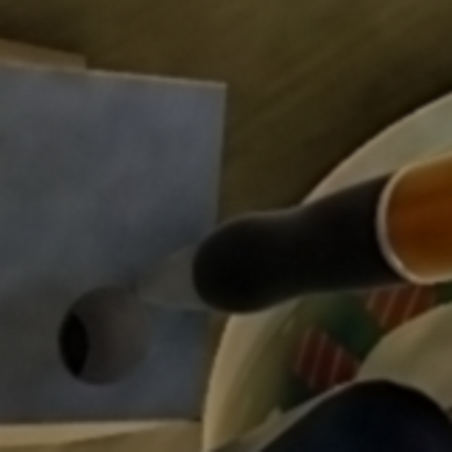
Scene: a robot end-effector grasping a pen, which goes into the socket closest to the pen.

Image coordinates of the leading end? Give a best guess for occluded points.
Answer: (146, 288)
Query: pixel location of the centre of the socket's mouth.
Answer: (106, 335)
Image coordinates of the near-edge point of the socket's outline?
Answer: (58, 348)
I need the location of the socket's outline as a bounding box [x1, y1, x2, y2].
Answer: [58, 285, 151, 385]
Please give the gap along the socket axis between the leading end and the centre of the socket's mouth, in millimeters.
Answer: 1
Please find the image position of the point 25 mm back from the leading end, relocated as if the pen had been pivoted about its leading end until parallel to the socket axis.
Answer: (249, 259)
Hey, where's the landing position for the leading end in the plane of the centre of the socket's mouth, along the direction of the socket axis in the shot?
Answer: (143, 288)
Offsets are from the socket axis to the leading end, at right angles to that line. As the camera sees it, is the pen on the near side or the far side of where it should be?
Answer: the far side
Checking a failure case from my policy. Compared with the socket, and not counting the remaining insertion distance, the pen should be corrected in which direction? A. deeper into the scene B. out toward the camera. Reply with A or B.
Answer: B
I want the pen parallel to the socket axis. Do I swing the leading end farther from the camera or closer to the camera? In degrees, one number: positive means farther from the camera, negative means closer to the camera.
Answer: +5
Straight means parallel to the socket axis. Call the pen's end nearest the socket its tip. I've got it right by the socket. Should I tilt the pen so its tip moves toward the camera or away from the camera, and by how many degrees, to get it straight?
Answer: Tip away from the camera, 5°
